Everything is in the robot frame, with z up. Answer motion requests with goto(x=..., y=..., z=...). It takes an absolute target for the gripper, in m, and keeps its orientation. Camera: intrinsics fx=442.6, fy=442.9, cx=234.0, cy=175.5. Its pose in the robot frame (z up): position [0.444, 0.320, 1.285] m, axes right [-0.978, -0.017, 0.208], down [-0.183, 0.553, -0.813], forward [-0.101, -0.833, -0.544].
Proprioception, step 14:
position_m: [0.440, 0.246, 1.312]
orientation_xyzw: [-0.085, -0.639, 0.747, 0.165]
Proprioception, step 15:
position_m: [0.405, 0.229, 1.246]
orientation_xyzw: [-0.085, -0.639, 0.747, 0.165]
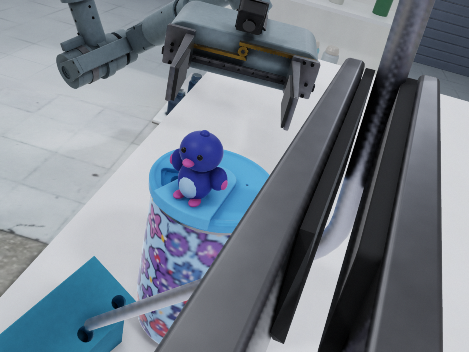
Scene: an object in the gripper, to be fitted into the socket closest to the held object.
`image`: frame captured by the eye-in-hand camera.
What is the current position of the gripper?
[0.405, 0.229, 1.246]

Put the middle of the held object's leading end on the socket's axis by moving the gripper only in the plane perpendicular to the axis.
goto(x=0.403, y=0.230, z=1.245)

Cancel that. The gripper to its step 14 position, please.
goto(x=0.440, y=0.246, z=1.312)

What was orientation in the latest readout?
[-0.085, -0.639, 0.747, 0.165]

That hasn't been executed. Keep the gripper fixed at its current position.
goto(x=0.405, y=0.229, z=1.246)
